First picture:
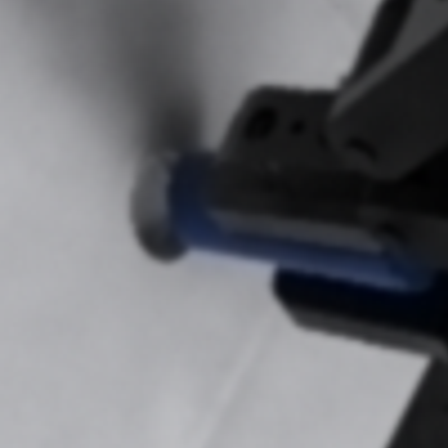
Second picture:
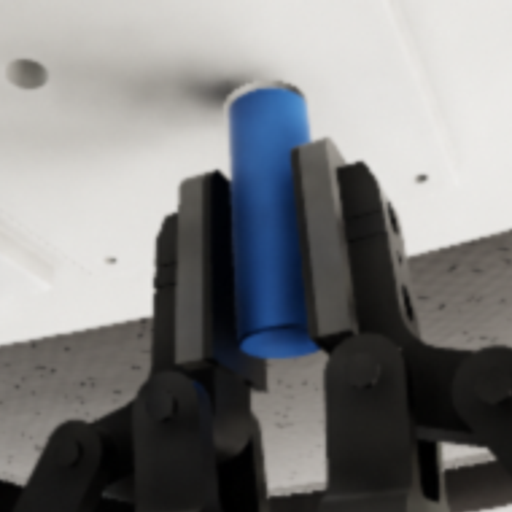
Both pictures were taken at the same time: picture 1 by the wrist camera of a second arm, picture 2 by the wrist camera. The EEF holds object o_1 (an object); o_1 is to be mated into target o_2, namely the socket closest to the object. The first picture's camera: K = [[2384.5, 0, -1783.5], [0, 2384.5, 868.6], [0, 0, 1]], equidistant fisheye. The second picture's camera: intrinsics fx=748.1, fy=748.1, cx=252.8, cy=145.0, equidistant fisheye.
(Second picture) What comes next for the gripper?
Move the object 4 mm further from the camera. Then push it straight in.
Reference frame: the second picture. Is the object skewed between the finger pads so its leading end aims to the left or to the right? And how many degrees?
0°
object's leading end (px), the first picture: (198, 199)
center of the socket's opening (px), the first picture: (167, 206)
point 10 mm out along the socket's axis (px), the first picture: (208, 213)
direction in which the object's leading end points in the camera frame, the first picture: [0.03, -0.32, 0.95]
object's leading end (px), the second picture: (267, 111)
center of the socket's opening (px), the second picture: (265, 107)
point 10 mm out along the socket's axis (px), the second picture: (268, 146)
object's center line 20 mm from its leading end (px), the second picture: (274, 196)
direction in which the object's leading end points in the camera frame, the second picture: [-0.05, -0.82, 0.57]
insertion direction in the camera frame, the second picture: [-0.06, -0.82, 0.57]
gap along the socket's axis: 4 mm
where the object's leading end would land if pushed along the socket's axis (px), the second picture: (266, 95)
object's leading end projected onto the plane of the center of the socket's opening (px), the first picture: (181, 196)
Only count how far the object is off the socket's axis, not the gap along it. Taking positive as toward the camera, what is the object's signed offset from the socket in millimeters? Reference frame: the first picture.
-3 mm
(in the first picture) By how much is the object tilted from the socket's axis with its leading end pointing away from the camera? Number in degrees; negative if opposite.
0
